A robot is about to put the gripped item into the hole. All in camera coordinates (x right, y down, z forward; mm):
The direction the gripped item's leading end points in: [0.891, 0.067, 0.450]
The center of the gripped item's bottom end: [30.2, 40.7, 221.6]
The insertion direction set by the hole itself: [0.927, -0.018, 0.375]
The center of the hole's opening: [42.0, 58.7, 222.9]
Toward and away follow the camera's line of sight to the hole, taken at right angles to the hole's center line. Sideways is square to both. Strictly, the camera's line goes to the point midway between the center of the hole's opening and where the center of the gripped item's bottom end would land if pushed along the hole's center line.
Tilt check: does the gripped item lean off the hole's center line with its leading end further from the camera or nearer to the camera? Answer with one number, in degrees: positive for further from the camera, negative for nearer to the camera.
+6

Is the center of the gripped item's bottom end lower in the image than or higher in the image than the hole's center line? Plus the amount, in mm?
Higher, 18.4 mm

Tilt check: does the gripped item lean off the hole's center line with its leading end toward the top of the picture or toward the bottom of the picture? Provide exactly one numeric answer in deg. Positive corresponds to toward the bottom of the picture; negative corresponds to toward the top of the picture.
+3
